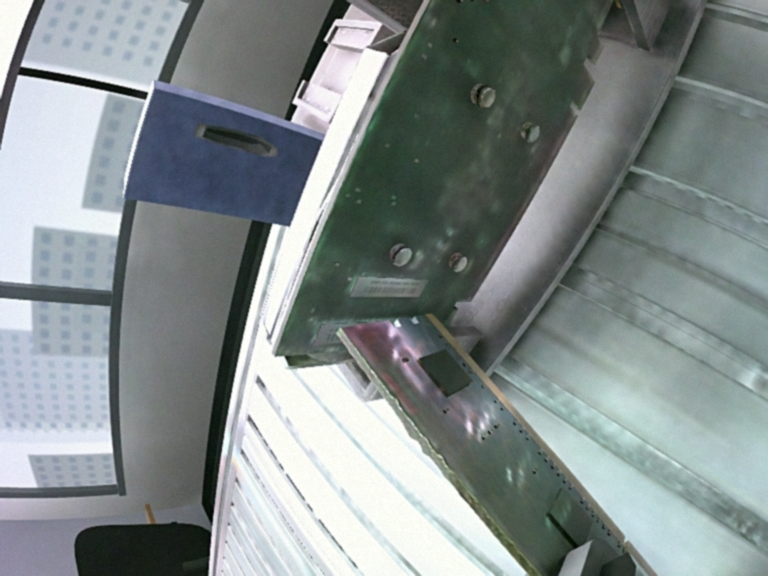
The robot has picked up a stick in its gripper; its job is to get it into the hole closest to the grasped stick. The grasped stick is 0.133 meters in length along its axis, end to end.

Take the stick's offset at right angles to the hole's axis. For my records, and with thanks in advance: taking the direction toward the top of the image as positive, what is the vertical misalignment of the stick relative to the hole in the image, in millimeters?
+2.3 mm
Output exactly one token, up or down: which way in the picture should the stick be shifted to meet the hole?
down
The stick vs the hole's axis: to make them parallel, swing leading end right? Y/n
yes
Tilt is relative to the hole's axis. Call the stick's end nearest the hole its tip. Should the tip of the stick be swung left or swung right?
It should be swung right.
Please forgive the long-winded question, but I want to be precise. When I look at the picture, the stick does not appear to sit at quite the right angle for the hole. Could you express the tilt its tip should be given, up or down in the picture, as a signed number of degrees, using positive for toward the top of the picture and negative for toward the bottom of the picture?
-10°
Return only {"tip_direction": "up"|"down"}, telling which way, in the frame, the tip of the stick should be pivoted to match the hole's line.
{"tip_direction": "down"}
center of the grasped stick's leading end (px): [391, 321]
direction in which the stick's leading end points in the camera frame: [-0.58, -0.69, 0.44]
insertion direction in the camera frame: [-0.54, -0.59, 0.60]
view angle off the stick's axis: 69°
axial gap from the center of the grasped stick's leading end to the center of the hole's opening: 130.1 mm
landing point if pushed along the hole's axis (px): [236, 135]
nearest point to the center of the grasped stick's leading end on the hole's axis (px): [393, 327]
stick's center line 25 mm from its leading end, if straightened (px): [469, 412]
